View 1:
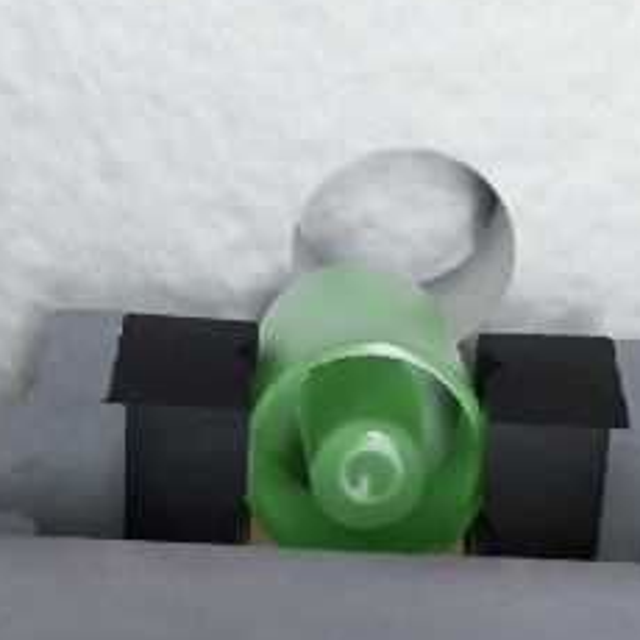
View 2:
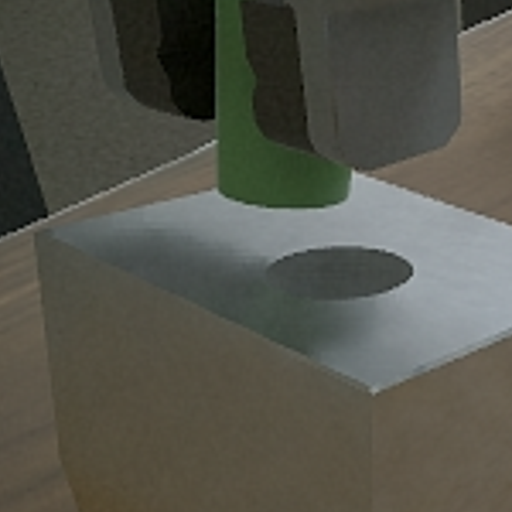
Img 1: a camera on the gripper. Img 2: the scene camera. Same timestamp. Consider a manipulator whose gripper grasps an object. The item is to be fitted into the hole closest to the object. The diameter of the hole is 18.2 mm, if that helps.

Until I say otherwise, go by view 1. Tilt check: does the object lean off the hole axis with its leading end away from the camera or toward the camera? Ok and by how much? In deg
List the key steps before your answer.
Leading end at (353, 357)
20 mm back along its center line: (363, 442)
If it were straight, that would be at (361, 470)
The difference has a component of 26.0 px toward the camera
At about 12.98 px/mm, that's 26.0 / 12.98 = 2.0 mm
Its tail end leans asin(2.0 / 20) = 6° that way, so its leading end points away from the camera
=> away, 6 degrees

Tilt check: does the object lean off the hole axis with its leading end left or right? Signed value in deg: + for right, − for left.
-1

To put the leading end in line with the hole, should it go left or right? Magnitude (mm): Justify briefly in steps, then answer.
Leading end at (353, 357), hole at (403, 253)
Gap along the axis ≈ 10.6 mm
Pushed straight in, it lands at (350, 307)
Its miss has a component of 58.6 px left
Scale that way ≈ 12.28 px/mm
Offset = 58.6 / 12.28 = 4.8 mm
=> right, 4.8 mm

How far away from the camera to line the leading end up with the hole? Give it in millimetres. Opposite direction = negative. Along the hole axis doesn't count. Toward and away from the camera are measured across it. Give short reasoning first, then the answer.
View 1: leading end at (353, 357), hole at (403, 253)
View 2: leading end at (284, 193), hole at (340, 271)
Let g be the gap along the axis, d the offset away from view 1's camera, and s the offset to the right in view 1
s ≈ -4.8 mm
In view 1 it looks 7.5 mm out along the axis: 0.35 g + 0.93 d + 0.03 s = 7.5
In view 2 it looks 10.0 mm out along the axis: 0.93 g - 0.27 d - 0.26 s = 10.0
Solving: g = 10.6 mm, d = 4.2 mm
=> -4.2
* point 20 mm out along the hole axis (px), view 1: (416, 349)
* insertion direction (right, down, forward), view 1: [-0.07, -0.36, 0.93]
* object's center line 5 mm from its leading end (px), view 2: (286, 153)
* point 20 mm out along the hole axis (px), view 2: (336, 120)
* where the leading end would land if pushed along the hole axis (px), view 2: (287, 272)
